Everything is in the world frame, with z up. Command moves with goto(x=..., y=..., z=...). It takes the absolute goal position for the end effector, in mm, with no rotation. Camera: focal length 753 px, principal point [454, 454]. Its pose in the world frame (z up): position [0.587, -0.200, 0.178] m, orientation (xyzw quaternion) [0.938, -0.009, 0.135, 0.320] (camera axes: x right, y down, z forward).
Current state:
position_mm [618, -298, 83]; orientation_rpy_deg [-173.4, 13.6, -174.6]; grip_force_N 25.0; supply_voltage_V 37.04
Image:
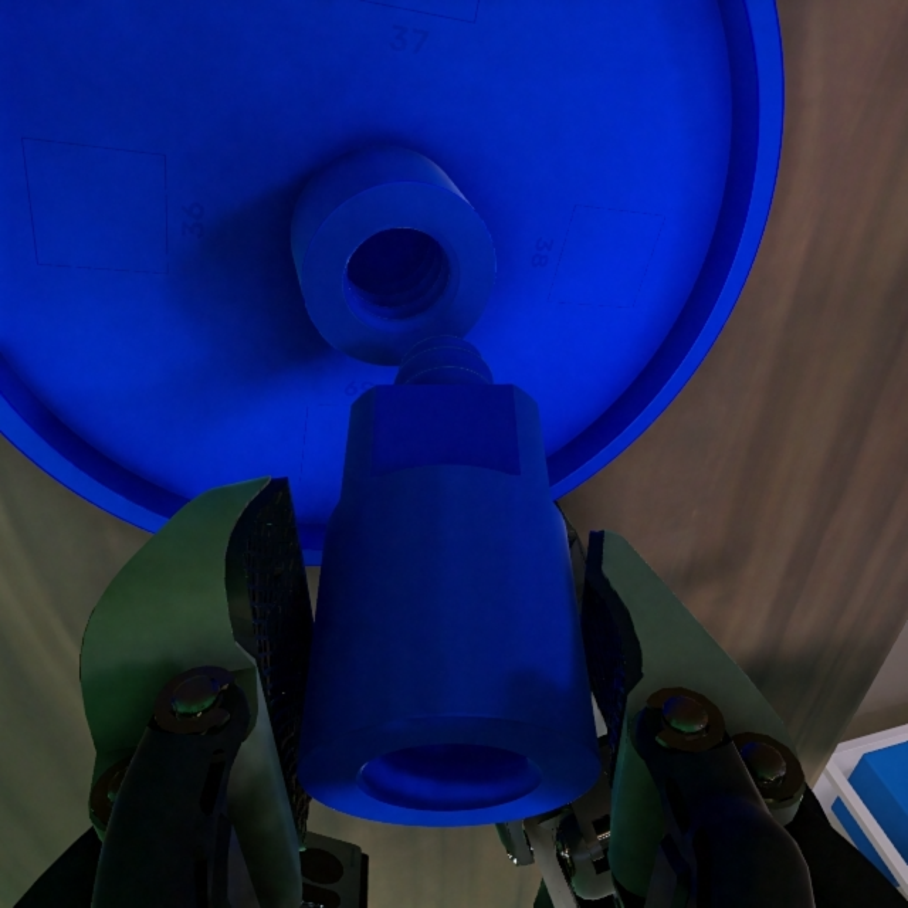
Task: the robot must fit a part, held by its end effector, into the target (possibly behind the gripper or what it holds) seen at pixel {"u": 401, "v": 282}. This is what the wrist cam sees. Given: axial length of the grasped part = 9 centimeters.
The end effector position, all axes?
[618, -298, 83]
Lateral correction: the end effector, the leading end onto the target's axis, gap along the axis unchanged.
goto(x=610, y=-284, z=83)
